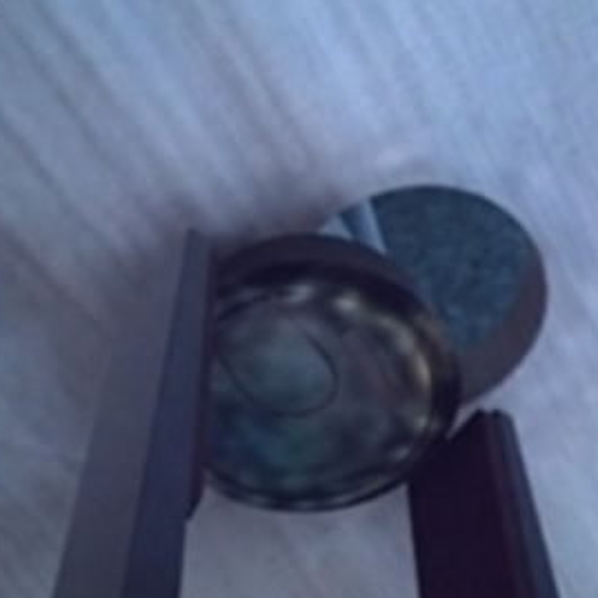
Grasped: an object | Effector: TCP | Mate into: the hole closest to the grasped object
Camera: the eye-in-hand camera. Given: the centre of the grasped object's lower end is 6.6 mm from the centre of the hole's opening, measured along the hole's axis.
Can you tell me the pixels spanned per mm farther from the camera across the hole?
5.1

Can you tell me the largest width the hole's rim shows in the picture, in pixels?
268

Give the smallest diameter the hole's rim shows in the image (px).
228

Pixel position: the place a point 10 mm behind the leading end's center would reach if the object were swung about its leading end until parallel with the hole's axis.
(311, 376)

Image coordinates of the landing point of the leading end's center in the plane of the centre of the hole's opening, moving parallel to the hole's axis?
(302, 324)

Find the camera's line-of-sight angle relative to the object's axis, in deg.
35

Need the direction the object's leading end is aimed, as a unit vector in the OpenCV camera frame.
[-0.01, -0.62, 0.79]

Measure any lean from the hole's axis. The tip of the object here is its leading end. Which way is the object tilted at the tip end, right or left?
Right

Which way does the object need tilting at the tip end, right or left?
Left

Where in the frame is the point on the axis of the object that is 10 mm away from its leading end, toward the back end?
(307, 380)

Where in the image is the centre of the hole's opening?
(415, 309)

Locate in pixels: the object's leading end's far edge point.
(333, 441)

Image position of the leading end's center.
(306, 344)
